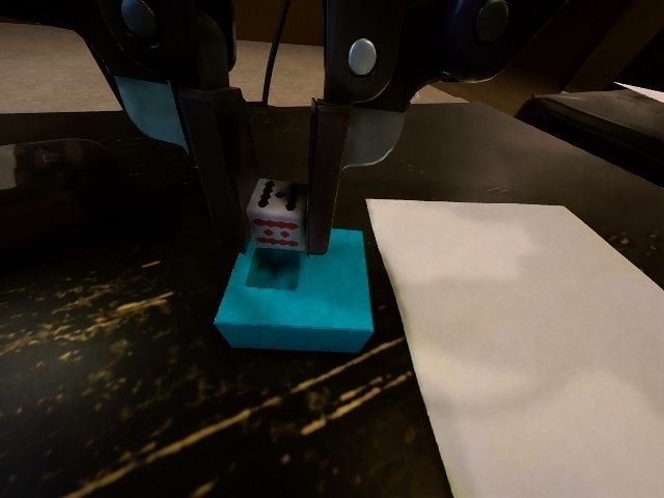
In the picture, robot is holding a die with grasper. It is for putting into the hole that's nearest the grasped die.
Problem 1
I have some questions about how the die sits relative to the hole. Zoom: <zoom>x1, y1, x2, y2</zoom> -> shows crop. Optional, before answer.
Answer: <zoom>220, 160, 380, 320</zoom>
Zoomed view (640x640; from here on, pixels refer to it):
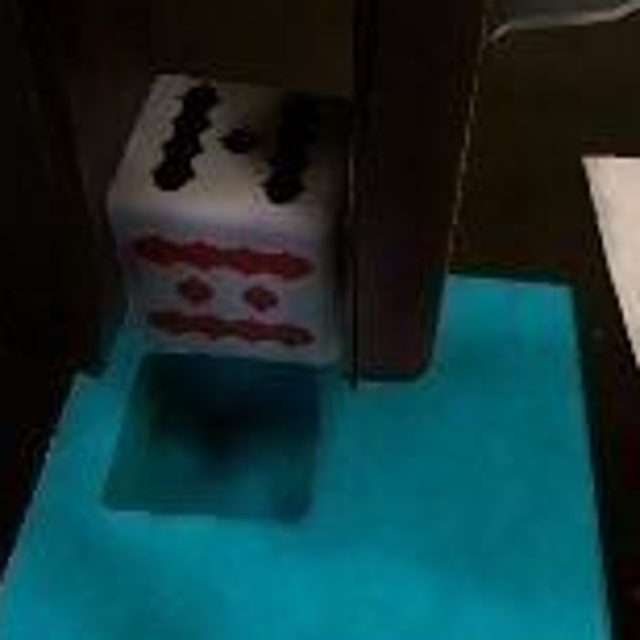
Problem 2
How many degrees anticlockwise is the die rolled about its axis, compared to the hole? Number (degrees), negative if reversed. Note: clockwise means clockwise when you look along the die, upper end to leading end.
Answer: -2
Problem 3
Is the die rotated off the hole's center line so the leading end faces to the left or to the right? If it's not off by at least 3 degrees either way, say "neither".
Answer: neither
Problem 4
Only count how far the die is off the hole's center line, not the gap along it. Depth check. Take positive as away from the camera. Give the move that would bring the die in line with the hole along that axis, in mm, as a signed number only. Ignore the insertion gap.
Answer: -5.6
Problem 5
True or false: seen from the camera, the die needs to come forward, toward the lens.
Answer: True
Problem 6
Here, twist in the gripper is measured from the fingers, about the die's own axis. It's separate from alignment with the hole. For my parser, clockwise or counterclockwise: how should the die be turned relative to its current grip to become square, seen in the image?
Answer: counterclockwise
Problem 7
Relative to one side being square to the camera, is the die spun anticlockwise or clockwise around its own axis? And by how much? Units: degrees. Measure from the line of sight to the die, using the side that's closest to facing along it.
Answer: 13 degrees clockwise
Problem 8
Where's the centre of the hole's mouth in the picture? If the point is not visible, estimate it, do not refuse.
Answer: (220, 431)
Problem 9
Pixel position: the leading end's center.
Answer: (252, 292)
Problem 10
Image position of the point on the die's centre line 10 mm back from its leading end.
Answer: (246, 203)
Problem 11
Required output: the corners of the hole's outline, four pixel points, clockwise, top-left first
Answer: (143, 349), (328, 364), (308, 523), (94, 509)
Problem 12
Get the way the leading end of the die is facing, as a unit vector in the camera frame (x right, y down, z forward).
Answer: [-0.13, 0.64, 0.76]
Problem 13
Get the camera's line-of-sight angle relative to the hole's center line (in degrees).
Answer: 36
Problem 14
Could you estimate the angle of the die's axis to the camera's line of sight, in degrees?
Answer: 44
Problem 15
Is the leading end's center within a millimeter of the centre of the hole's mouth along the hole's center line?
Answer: no
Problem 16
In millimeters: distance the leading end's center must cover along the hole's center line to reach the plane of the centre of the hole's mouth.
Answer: 12.1 mm
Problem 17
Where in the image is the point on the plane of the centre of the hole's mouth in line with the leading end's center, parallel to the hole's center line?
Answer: (258, 379)
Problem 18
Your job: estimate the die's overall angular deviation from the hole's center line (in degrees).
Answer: 1
